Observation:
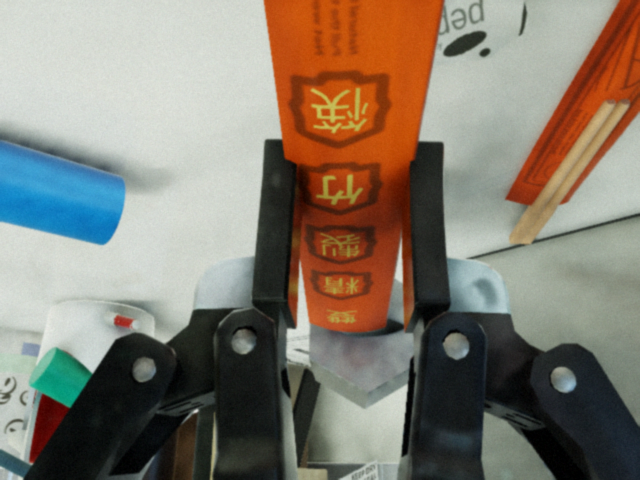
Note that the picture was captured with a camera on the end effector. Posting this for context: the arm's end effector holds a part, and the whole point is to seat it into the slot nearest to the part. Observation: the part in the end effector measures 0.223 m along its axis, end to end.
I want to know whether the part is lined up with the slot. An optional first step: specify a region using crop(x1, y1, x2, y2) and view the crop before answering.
crop(250, 130, 480, 360)
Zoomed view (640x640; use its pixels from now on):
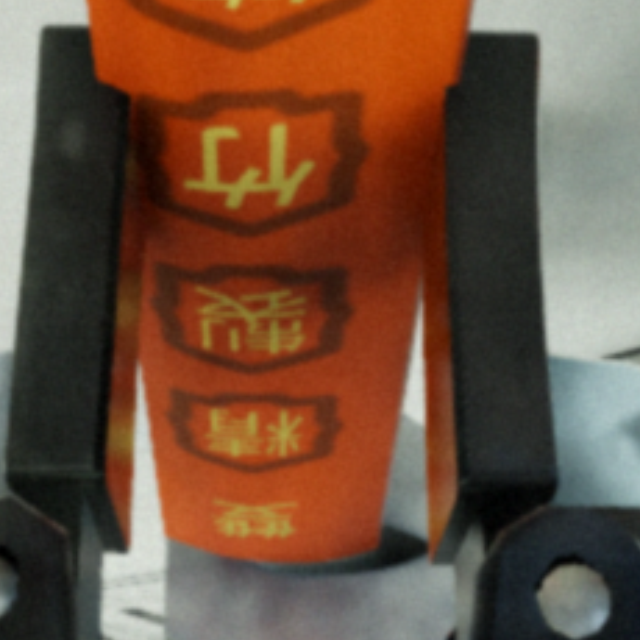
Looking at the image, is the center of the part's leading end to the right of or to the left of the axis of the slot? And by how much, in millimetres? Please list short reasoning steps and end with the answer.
Leading end at [271, 544], slot at [325, 544]
Gap along the axis ≈ 2.3 mm
Pushed straight in, it lands at [271, 548]
Its miss has a component of 54.6 px to the left
Scale that way ≈ 7.85 px/mm
Offset = 54.6 / 7.85 = 7.0 mm
Answer: left, 7.0 mm
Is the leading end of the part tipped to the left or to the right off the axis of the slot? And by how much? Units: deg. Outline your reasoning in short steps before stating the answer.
Leading end at [271, 544]
50 mm back along its center line: [274, 379]
If it were straight, that would be at [271, 428]
The difference has a component of 4.4 px to the right
At about 9.94 px/mm, that's 4.4 / 9.94 = 0.4 mm
Its rear end leans asin(0.4 / 50) = 0° that way
Answer: 0°
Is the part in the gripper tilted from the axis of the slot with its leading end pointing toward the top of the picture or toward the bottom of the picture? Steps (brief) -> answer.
Leading end at [271, 544]
50 mm back along its center line: [274, 379]
If it were straight, that would be at [271, 428]
The difference has a component of 49.7 px toward the top of the picture
At about 9.47 px/mm, that's 49.7 / 9.47 = 5.2 mm
Its rear end leans asin(5.2 / 50) = 6° that way, so its leading end points toward the bottom of the picture
Answer: down
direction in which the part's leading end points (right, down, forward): [0.03, 0.45, 0.89]
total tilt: 6°
